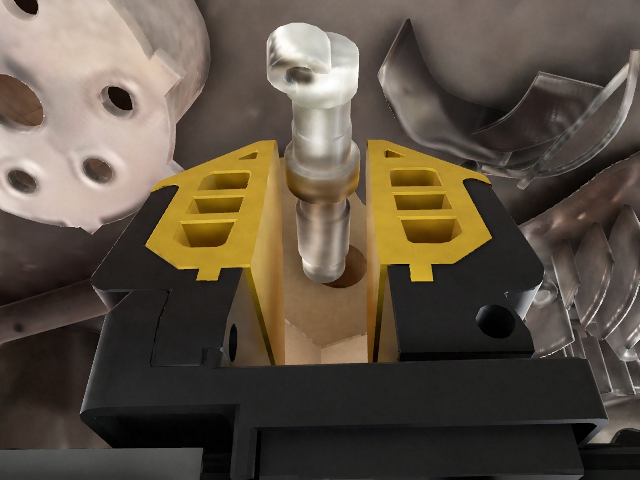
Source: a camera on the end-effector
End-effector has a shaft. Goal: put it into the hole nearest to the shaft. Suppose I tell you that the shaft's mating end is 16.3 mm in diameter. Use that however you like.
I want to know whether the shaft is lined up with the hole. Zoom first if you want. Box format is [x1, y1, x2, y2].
[220, 140, 430, 350]
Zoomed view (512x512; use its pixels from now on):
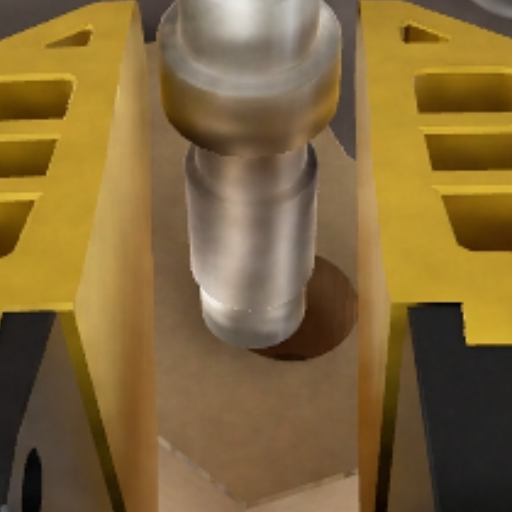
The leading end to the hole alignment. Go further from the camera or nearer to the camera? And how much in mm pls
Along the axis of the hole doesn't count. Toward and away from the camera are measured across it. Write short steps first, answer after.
Leading end at (253,309), hole at (289,304)
Gap along the axis ≈ 3.0 mm
Pushed straight in, it lands at (253,322)
Its miss has a component of 18.2 px nearer to the camera
Scale that way ≈ 5.83 px/mm
Offset = 18.2 / 5.83 = 3.1 mm
Answer: further, 3.1 mm
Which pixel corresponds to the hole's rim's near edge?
(290,361)
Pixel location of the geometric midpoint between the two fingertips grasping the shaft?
(249,48)
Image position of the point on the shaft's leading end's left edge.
(201,309)
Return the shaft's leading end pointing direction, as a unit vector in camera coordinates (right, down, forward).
[0.01, 0.64, 0.77]
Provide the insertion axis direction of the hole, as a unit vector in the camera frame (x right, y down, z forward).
[0.02, 0.63, 0.78]
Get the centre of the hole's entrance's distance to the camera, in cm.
18.7 cm
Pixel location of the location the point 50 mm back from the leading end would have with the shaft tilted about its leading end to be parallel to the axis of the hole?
(248,34)
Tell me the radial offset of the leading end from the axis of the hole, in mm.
5.9 mm
